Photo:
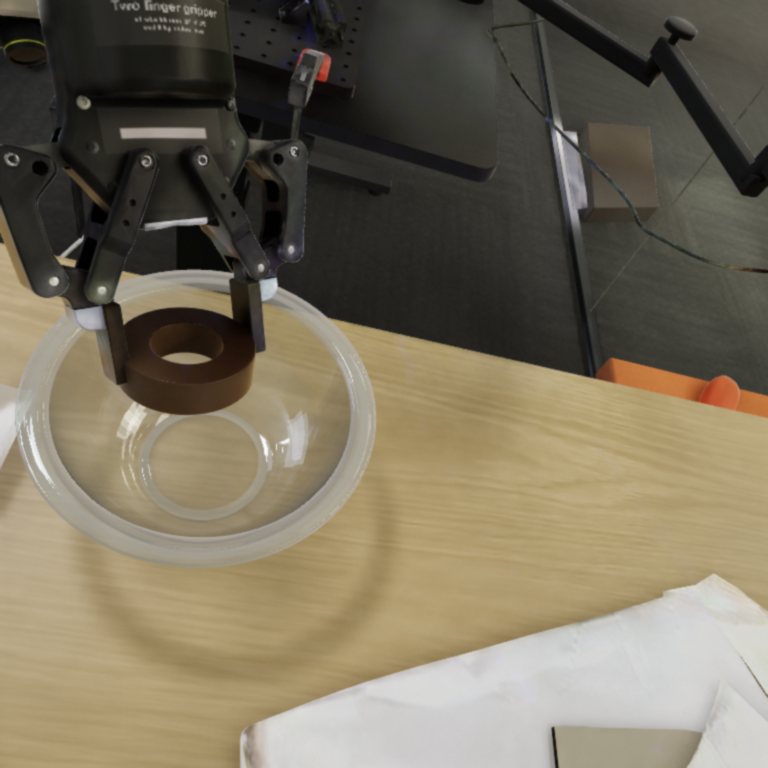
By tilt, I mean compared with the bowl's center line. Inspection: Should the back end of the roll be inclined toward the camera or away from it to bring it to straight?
The back end should be inclined 18° toward the camera.
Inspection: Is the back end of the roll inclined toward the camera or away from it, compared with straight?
The back end is inclined 18° away from the camera.
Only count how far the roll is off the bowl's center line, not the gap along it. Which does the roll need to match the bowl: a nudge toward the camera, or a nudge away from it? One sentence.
It needs a nudge toward the camera.
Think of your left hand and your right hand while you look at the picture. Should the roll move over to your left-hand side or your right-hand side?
It should move over to the right-hand side.
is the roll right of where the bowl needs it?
no
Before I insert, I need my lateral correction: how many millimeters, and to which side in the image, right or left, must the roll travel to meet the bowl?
12.3 mm, right
